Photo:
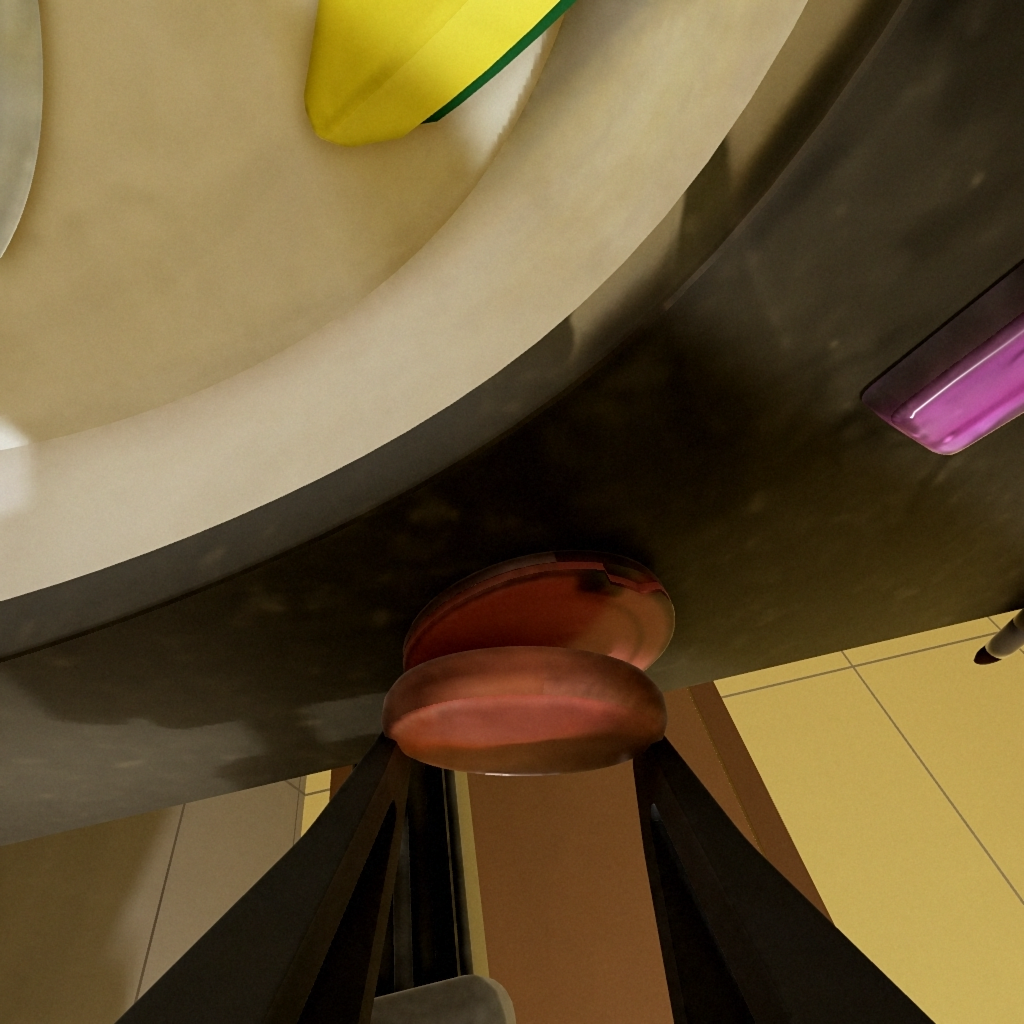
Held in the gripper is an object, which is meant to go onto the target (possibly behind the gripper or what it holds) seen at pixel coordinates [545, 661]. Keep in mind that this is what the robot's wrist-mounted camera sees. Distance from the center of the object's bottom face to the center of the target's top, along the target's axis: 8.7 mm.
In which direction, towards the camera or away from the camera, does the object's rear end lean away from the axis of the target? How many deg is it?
4° away

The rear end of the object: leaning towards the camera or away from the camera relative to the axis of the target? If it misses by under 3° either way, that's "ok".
away

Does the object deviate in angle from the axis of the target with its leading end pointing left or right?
right

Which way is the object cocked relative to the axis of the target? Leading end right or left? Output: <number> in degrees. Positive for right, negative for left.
12

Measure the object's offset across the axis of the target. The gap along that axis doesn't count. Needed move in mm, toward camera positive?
-5.3 mm

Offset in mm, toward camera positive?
5.3 mm

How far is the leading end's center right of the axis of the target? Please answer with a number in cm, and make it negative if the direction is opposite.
-0.65

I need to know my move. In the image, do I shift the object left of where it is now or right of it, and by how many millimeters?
Right of it, 6.5 mm

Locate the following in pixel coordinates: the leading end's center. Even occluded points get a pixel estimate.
x=522, y=692

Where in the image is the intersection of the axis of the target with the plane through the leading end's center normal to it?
x=553, y=696

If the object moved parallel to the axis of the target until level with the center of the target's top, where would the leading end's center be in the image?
x=515, y=656
